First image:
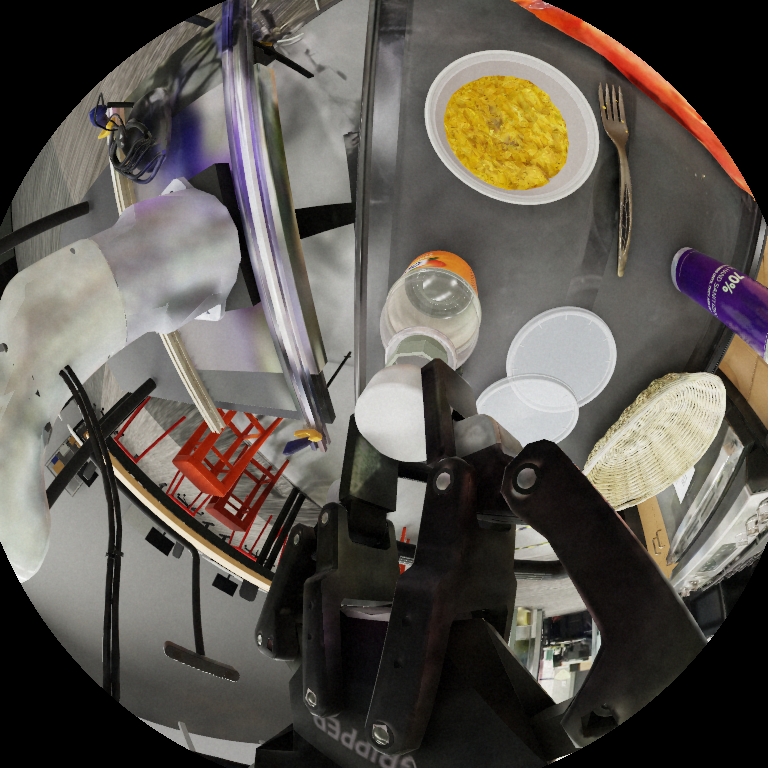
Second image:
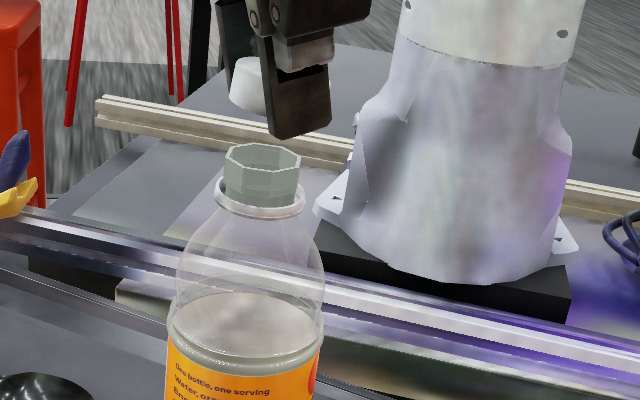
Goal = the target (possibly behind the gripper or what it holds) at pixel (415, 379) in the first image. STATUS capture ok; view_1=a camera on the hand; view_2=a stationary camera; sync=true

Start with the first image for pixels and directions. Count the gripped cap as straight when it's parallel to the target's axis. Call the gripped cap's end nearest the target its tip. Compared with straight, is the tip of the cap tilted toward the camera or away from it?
The tip is tilted 4° away from the camera.
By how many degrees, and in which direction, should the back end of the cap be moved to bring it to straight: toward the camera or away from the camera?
4°, away from the camera
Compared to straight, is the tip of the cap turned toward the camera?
No
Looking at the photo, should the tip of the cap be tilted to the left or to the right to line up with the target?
To the left.
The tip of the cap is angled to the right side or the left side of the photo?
It is angled to the right side.
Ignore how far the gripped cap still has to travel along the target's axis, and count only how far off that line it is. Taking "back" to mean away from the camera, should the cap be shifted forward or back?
back
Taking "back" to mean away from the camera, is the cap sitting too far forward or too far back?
too far forward
